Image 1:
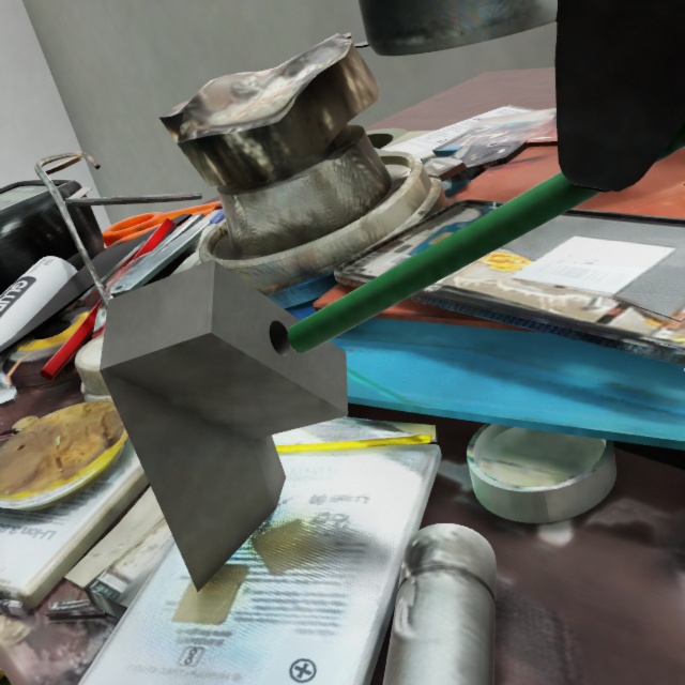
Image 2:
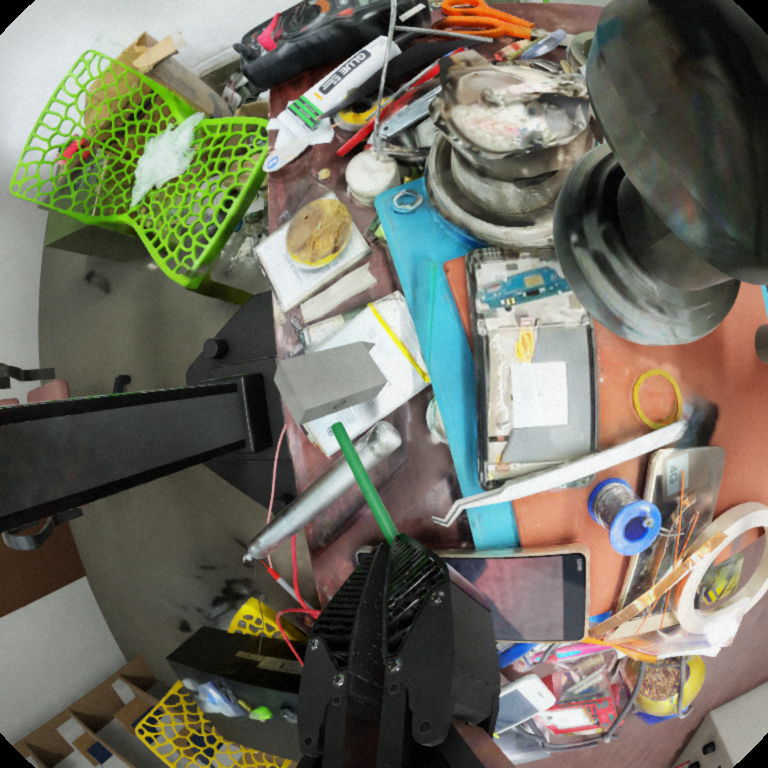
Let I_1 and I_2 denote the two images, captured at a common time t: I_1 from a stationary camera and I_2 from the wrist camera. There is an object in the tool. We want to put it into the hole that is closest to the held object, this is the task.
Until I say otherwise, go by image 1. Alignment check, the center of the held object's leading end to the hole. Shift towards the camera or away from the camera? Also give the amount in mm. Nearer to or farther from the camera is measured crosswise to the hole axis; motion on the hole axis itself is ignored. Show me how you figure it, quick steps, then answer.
Image 1: leading end at (296, 341), hole at (280, 338)
Image 2: leading end at (336, 424), hole at (339, 404)
Let g be the gap along the axis, d the offset away from image 1's camera, and s the offset downward in image 1
s ≈ 1.6 mm
In image 1 it looks 3.1 mm out along the axis: 0.85 g + 0.52 d = 3.1
In image 2 it looks -6.9 mm across the axis (right is positive): 1.0 d + 0.01 s = -6.9
Solving: g = 7.9 mm, d = -6.9 mm
Final answer: 6.9 mm away

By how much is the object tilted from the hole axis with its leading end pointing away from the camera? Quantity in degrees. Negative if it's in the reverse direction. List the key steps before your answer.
If it were straight, the object would be seen about 60° from end-on
It's seen about 57° from end-on
Its tail end leans 60 - 57 = 3° towards the camera, so its leading end points away from the camera
Final answer: 3
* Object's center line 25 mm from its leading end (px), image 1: (391, 287)
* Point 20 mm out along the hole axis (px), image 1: (357, 313)
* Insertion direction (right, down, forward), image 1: [-0.85, 0.26, 0.46]
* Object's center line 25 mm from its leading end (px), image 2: (356, 465)
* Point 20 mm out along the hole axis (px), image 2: (359, 436)
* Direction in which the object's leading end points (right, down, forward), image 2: [-0.45, -0.76, 0.47]
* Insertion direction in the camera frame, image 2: [-0.52, -0.80, 0.31]
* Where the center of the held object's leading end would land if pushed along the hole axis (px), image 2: (329, 412)
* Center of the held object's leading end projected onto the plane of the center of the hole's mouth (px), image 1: (266, 350)
